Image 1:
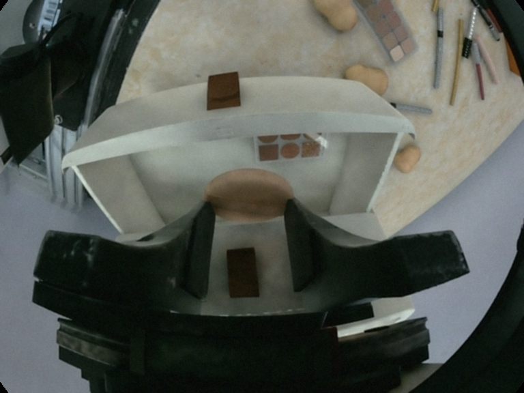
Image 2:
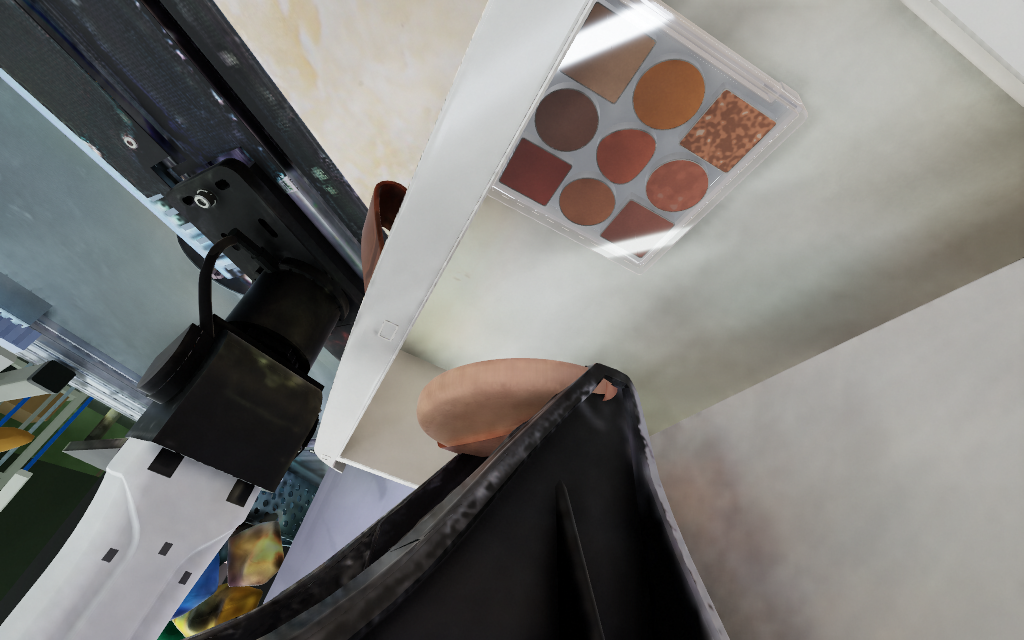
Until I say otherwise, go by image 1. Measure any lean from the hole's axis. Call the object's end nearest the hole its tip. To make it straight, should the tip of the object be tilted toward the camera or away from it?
The tip should be tilted 12.4° away from the camera.

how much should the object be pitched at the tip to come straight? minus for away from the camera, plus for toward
-12.4°

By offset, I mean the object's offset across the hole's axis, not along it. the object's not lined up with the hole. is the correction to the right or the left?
to the left

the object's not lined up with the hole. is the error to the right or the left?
to the right

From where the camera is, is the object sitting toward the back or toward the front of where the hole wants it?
front

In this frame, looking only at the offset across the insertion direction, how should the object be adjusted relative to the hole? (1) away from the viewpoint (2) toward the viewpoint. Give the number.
1

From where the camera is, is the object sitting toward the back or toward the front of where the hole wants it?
front

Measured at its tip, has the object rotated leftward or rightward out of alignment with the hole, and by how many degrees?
Rightward, 2.4°

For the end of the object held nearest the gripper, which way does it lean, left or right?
left

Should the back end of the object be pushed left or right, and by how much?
Right, 2.4°
